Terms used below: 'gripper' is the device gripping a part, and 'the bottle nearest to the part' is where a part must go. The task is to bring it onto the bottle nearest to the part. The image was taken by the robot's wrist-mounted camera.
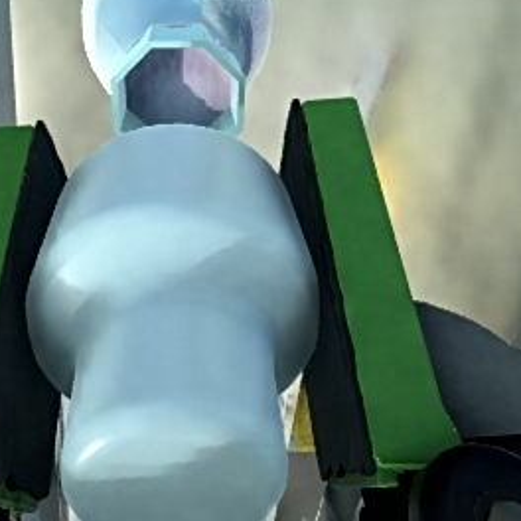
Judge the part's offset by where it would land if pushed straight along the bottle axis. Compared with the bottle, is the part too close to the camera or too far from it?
Too far
